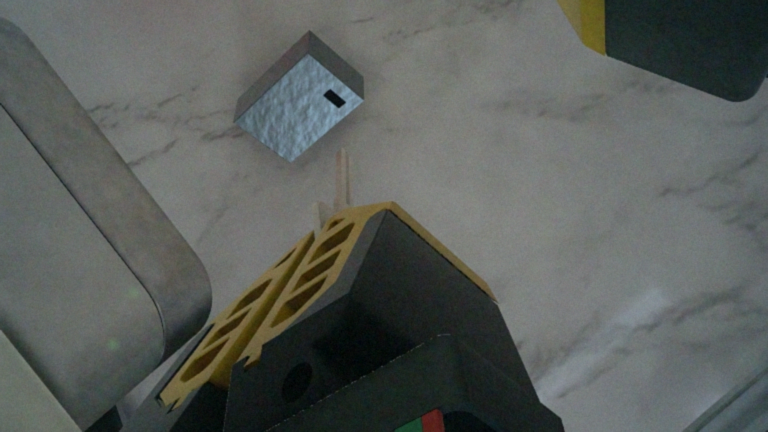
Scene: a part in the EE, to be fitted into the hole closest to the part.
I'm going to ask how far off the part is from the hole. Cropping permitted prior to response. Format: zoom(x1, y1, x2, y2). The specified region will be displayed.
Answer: zoom(260, 40, 480, 260)
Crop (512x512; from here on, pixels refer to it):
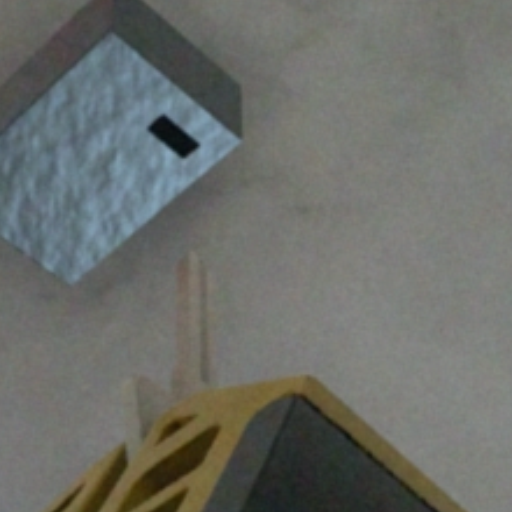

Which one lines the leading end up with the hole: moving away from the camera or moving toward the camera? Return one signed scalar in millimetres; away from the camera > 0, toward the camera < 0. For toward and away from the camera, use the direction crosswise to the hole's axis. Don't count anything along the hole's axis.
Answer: 2.6

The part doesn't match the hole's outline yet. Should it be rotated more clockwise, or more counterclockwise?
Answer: It should be rotated more counterclockwise.

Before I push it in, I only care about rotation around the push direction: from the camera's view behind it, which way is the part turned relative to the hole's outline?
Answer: Clockwise

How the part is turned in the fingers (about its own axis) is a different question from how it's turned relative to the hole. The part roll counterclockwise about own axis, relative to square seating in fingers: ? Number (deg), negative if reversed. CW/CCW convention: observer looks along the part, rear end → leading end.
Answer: -5
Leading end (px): (194, 258)
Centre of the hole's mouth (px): (173, 136)
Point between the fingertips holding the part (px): (204, 428)
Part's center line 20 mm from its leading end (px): (196, 365)
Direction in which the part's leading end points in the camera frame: [-0.06, -0.68, 0.74]
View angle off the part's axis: 37°
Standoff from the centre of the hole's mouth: 30.5 mm
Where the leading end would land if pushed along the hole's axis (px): (195, 121)
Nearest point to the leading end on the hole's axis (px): (170, 274)
